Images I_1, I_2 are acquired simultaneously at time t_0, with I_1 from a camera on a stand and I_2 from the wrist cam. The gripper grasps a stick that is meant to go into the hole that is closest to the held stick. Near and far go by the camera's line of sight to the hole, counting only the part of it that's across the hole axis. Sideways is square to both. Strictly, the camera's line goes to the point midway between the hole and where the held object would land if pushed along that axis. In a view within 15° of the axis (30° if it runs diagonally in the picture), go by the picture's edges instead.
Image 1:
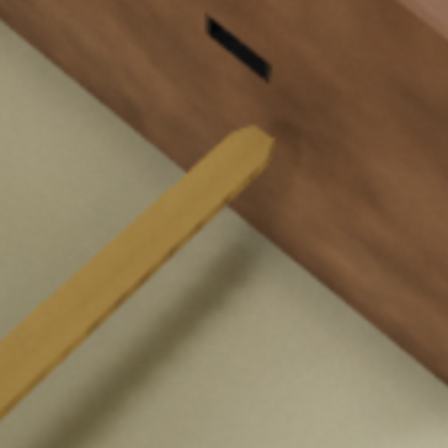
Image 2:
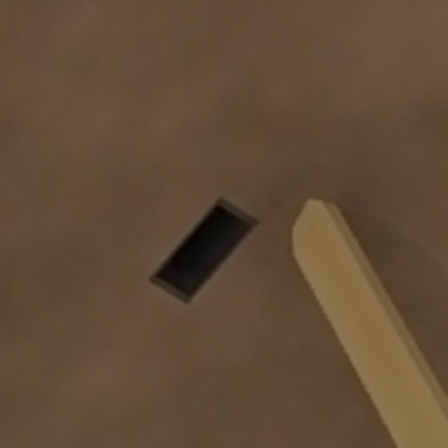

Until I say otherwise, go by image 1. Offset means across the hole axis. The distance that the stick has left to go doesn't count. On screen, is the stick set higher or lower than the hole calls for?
lower

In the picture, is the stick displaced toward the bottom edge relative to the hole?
Yes

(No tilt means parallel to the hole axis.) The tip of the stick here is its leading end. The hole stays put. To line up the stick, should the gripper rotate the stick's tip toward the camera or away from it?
Rotate the tip 2° away from the camera.

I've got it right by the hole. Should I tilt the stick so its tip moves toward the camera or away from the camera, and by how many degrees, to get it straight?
Tip away from the camera, 2°

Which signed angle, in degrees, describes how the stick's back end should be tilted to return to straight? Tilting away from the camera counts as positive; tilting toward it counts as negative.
-2°

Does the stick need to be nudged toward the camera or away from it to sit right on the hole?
Away from it
